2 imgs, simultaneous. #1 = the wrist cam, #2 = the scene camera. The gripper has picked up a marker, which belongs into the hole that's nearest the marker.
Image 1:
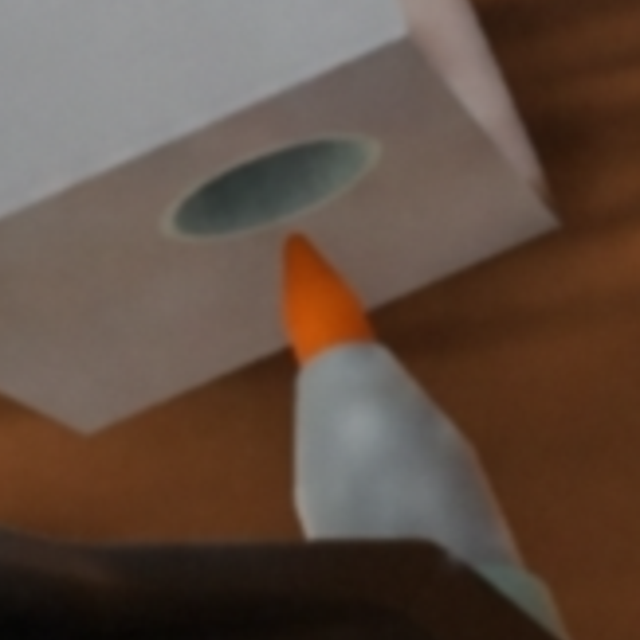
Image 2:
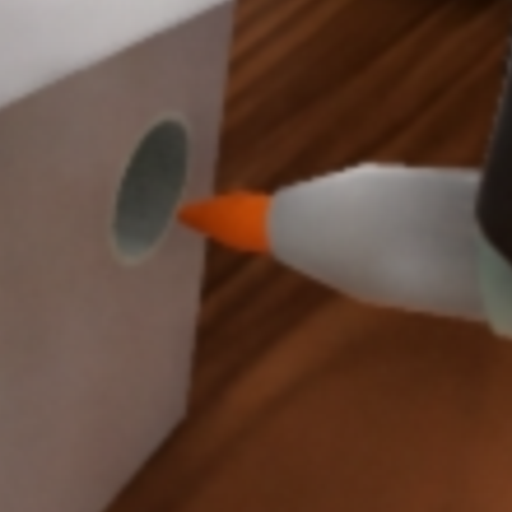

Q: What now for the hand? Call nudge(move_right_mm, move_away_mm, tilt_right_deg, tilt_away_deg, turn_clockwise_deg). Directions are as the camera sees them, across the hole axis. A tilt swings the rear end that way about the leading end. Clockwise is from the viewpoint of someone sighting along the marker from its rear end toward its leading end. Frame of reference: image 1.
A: nudge(-0.2, -1.5, 1, 14, 0)
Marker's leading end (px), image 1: (291, 232)
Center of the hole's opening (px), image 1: (271, 188)
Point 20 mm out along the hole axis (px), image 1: (399, 516)
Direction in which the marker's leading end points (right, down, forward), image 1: [-0.30, -0.72, 0.62]
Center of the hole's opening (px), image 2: (153, 188)
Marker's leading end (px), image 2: (175, 214)
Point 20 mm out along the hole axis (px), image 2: (381, 272)
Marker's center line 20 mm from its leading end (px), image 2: (414, 238)
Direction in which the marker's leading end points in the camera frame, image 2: [-0.88, 0.00, 0.48]
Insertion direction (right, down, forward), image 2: [-0.87, -0.25, 0.43]
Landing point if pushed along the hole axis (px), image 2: (151, 204)
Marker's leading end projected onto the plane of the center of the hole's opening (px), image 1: (277, 194)
